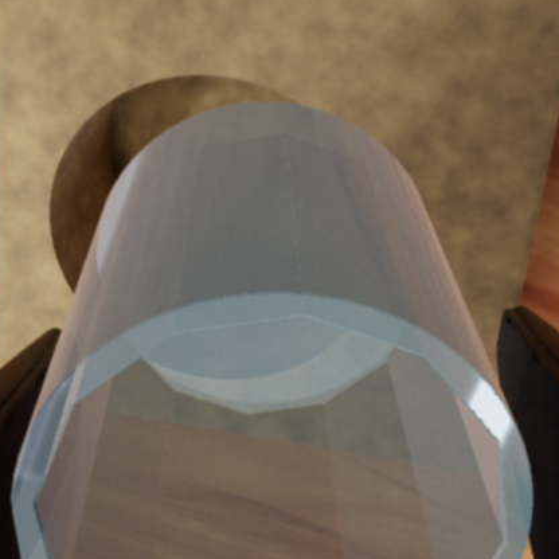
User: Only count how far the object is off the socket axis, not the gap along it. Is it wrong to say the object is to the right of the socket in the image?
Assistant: No

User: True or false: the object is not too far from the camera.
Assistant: True

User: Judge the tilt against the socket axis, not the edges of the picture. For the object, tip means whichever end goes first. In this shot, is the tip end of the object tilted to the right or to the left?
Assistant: It's tilted to the left.

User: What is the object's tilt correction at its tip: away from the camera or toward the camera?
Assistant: The tip needs 4° toward the camera.

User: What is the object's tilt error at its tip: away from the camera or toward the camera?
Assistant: The tip is off by 4° away from the camera.
